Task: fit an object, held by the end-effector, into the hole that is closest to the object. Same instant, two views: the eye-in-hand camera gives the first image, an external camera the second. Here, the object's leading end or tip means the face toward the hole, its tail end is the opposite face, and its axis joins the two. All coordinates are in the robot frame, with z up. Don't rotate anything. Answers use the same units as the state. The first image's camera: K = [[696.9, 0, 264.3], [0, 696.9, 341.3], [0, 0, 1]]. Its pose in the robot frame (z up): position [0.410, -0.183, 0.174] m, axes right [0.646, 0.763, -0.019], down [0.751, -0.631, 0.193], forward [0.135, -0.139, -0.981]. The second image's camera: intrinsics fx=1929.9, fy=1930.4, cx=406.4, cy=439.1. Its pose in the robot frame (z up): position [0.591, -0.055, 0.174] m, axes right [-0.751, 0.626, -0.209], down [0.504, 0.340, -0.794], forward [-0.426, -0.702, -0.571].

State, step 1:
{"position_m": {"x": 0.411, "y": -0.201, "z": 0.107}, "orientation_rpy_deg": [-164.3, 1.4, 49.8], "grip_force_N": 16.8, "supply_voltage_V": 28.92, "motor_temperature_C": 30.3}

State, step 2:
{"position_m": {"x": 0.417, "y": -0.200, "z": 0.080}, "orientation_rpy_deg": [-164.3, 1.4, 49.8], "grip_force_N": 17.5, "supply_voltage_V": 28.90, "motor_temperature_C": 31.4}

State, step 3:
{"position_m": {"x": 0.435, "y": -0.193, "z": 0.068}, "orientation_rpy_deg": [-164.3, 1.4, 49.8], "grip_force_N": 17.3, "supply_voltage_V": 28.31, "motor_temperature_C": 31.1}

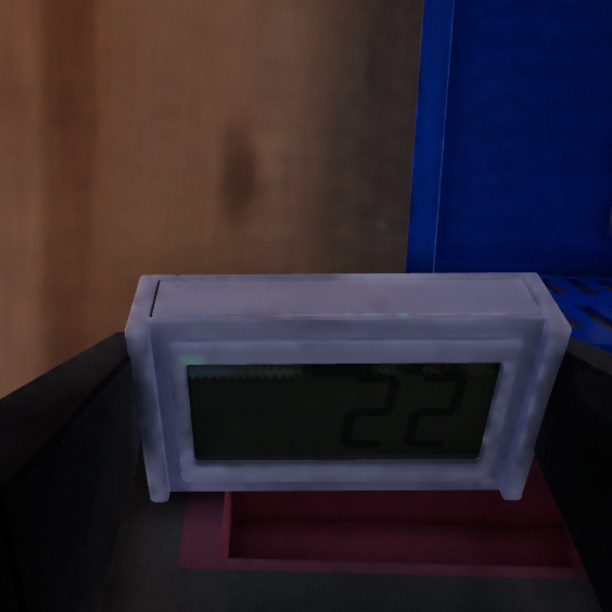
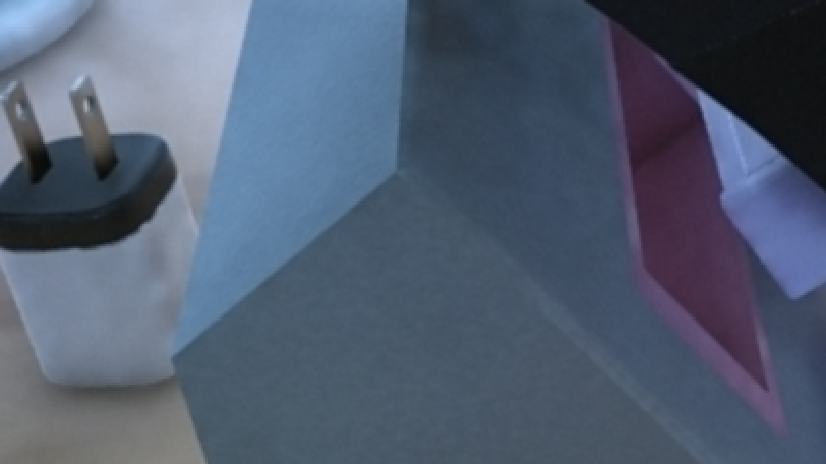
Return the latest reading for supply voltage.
28.31 V
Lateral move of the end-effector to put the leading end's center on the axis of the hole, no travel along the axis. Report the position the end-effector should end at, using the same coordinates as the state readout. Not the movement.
{"x": 0.446, "y": -0.184, "z": 0.072}
